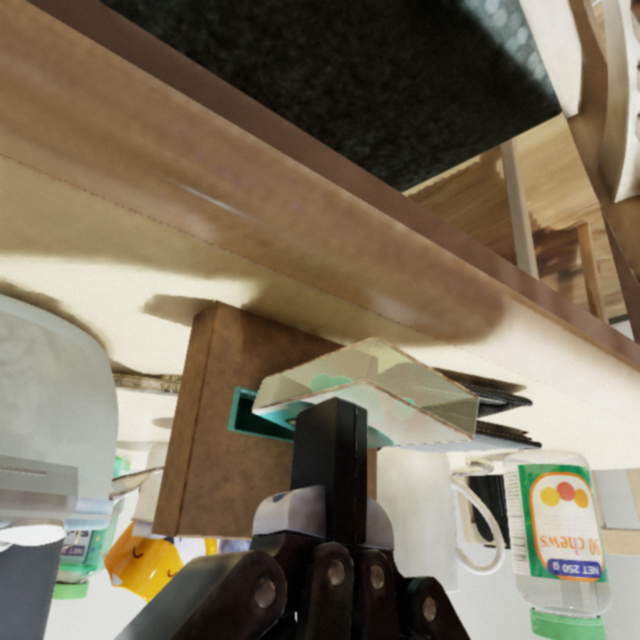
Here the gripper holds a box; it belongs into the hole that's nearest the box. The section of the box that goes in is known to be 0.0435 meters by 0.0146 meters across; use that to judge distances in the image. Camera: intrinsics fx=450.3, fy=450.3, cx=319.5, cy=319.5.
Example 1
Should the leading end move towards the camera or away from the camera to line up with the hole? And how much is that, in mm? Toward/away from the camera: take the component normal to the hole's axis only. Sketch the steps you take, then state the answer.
Leading end at (301, 415), hole at (285, 419)
Gap along the axis ≈ 5.4 mm
Pushed straight in, it lands at (293, 416)
Its miss has a component of 9.2 px away from the camera
Scale that way ≈ 2.02 px/mm
Offset = 9.2 / 2.02 = 4.6 mm
Answer: Towards, 4.6 mm
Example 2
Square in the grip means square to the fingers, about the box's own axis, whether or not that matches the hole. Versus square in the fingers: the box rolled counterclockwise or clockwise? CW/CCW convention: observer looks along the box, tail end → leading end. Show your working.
Across its leading end, its midline runs from (296, 432) to (306, 398)
Square in the fingers, that would run from (298, 433) to (305, 397)
So it's rolled about 7° clockwise
Answer: Clockwise
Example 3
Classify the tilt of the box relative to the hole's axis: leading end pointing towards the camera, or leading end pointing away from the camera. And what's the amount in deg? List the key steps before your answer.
Leading end at (301, 415)
50 mm back along its center line: (382, 397)
If it were straight, that would be at (393, 393)
The difference has a component of 10.6 px towards the camera
At about 2.13 px/mm, that's 10.6 / 2.13 = 5.0 mm
Its tail end leans asin(5.0 / 50) = 6° that way, so its leading end points away from the camera
Answer: Away, 6°
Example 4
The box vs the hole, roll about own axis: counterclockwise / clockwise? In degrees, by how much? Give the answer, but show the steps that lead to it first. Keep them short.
Across its leading end, its midline runs from (296, 432) to (306, 398)
Matched to the hole, that would run from (299, 433) to (303, 397)
So it's rolled about 12° clockwise
Answer: Clockwise, 12°
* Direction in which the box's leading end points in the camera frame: [-0.54, 0.28, 0.79]
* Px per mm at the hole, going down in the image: 2.5
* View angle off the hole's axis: 35°
